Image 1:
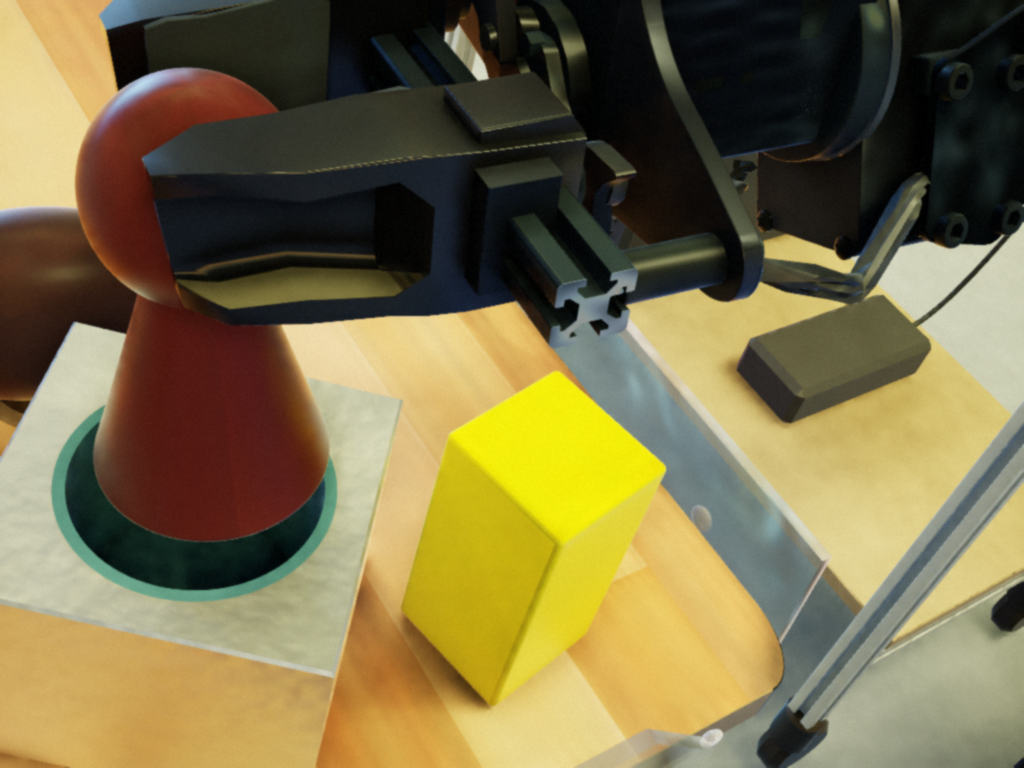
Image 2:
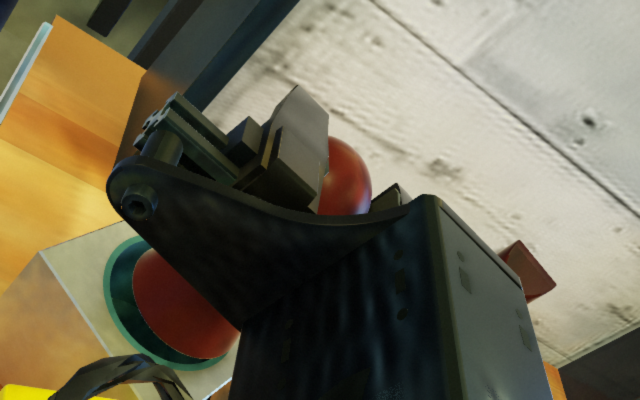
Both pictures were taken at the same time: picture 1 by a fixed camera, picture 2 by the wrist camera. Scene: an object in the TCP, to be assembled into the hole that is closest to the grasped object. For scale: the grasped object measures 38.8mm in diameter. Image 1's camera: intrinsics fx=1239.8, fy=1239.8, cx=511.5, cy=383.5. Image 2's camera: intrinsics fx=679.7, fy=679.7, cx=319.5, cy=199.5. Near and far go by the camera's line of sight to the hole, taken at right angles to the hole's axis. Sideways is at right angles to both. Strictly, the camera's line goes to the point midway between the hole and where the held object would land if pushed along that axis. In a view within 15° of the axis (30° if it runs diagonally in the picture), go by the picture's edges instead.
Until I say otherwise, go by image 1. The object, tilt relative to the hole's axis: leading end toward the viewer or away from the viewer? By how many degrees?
0.8 degrees toward
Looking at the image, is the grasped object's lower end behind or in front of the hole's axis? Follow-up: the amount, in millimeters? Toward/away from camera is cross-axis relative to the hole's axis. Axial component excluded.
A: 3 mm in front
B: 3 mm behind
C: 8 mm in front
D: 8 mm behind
B
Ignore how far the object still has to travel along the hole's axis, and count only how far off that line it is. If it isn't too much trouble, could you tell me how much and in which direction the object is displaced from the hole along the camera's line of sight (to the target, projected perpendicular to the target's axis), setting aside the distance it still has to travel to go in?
3 mm away from the camera
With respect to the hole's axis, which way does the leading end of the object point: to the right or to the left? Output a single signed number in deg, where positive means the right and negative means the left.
5.1
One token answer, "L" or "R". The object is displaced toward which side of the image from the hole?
R
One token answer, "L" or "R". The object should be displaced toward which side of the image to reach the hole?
L
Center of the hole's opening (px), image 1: (198, 483)
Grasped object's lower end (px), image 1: (214, 450)
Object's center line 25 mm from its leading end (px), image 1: (206, 347)
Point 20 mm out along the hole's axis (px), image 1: (203, 406)
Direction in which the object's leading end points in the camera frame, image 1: [-0.13, 0.68, 0.72]
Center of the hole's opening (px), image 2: (174, 299)
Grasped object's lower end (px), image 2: (187, 301)
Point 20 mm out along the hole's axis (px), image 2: (210, 266)
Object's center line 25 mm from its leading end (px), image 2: (238, 256)
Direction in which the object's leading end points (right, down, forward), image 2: [-0.68, 0.58, 0.45]
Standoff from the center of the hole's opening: 5 mm
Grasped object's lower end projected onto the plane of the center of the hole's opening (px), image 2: (177, 309)
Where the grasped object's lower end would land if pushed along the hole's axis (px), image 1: (212, 469)
